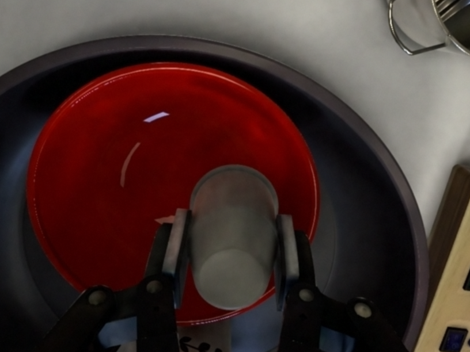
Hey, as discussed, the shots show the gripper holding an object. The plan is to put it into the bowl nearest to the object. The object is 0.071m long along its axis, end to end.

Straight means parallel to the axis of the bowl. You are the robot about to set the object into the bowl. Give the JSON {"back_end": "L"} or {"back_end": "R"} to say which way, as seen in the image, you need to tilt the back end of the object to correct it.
{"back_end": "R"}

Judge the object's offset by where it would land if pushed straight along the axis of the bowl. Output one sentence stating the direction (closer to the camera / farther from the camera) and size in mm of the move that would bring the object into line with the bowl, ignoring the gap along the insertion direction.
Move it 12 mm farther from the camera.

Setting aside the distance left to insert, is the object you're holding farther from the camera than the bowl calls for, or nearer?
Nearer

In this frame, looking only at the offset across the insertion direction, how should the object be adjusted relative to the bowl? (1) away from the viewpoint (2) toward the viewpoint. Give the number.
1

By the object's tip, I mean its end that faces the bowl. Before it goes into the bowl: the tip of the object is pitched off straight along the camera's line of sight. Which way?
Away from the lens

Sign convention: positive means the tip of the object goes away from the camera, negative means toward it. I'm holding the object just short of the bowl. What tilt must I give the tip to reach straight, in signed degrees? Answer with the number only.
-5

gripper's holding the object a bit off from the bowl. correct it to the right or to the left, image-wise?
to the left

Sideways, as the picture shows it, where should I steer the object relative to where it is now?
Further left
